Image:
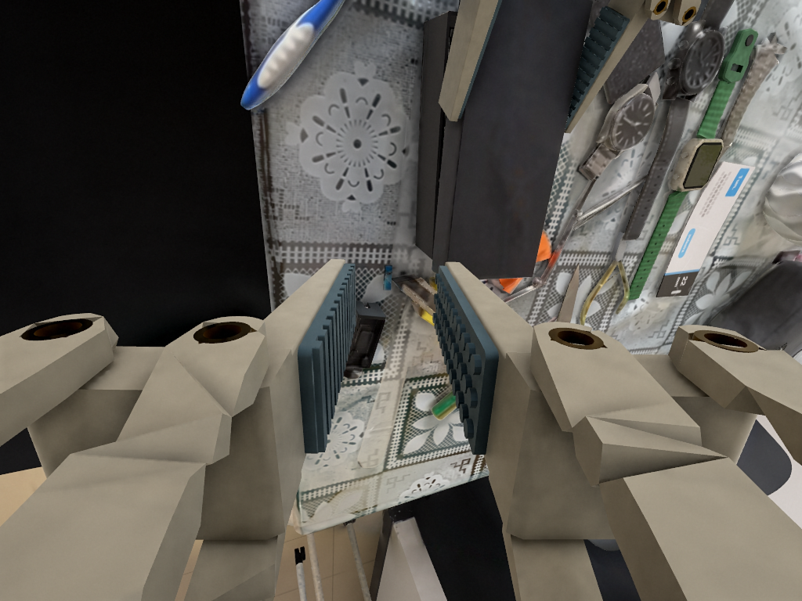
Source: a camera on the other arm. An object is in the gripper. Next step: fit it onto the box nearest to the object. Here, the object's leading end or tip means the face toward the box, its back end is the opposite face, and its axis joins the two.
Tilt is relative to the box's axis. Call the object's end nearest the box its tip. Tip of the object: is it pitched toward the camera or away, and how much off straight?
Away, 4°

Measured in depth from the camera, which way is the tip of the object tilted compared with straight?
Away from the camera

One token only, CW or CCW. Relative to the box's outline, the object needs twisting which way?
CCW

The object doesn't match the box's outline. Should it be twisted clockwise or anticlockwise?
anticlockwise

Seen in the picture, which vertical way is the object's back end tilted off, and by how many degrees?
Up, 5°

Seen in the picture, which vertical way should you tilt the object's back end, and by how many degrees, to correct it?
Down, 5°

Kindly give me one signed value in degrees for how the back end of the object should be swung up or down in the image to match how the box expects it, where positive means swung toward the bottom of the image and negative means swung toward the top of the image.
+5°

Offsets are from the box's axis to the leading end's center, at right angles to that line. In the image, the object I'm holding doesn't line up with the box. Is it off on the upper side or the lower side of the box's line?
upper

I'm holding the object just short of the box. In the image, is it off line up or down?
up

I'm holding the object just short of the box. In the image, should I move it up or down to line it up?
down

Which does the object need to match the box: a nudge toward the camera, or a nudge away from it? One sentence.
It needs a nudge away from the camera.

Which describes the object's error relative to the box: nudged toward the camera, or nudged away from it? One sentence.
It's nudged toward the camera.
